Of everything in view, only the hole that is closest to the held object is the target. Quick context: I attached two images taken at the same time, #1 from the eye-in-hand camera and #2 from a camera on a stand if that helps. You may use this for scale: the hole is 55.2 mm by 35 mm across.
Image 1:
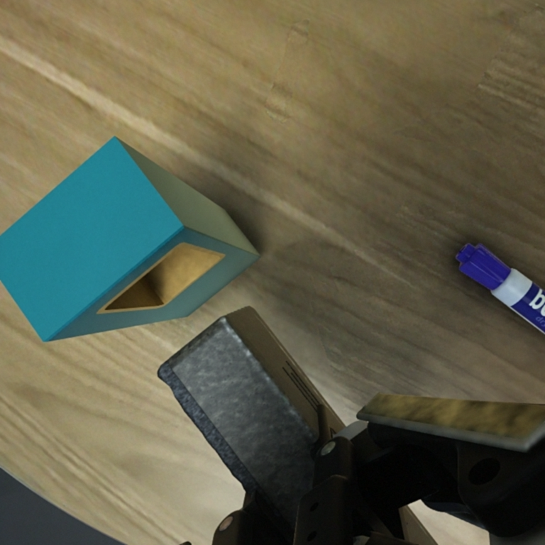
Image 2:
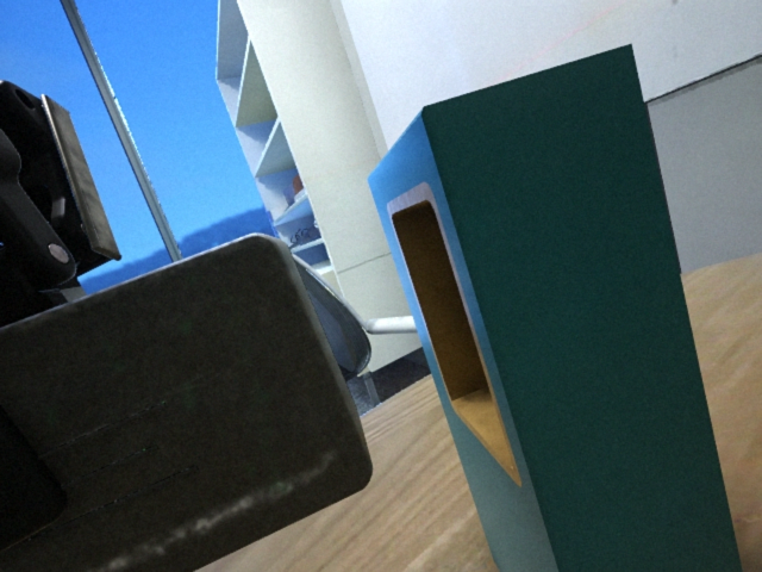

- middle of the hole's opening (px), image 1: (170, 280)
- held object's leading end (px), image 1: (207, 332)
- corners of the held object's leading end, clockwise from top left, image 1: (153, 369), (222, 313), (250, 303), (196, 346)
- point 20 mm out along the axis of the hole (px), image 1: (200, 320)
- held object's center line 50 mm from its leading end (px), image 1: (291, 441)
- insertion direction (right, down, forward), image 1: [-0.61, -0.78, 0.12]
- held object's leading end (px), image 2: (326, 342)
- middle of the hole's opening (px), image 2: (443, 325)
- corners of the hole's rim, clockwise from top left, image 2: (389, 214), (430, 197), (515, 474), (451, 402)
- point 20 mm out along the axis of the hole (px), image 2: (361, 357)
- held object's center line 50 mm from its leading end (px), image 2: (87, 444)
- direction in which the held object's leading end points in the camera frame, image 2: [0.92, -0.38, 0.13]
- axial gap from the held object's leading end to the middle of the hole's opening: 25.9 mm
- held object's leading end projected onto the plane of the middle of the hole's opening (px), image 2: (437, 300)
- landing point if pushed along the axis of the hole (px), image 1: (167, 277)
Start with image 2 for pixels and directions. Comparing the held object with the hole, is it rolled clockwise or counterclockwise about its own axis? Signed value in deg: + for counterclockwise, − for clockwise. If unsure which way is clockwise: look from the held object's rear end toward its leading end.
0.5
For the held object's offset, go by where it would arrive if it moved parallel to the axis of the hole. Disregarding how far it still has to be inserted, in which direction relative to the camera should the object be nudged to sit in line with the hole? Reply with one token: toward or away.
away
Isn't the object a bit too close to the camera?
Yes
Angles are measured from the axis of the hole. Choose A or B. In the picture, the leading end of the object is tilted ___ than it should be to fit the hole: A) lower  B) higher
B
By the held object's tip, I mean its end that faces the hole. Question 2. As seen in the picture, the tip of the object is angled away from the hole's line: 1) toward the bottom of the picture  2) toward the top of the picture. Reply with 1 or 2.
2
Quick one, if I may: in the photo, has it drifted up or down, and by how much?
Up, 5.6 mm
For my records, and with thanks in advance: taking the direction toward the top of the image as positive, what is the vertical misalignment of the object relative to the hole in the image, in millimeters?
+5.6 mm
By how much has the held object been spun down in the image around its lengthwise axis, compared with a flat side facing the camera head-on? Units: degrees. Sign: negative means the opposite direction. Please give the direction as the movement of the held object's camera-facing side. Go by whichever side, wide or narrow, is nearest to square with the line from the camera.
13.4
